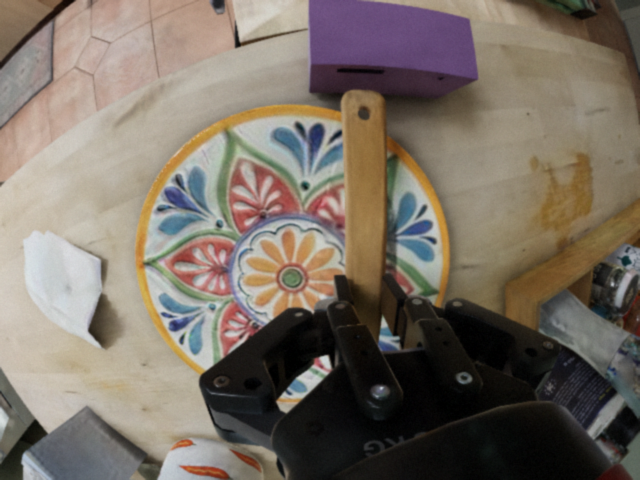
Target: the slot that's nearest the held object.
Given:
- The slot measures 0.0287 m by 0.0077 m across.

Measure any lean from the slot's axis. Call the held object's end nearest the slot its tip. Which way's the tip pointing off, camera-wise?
Away from the camera.
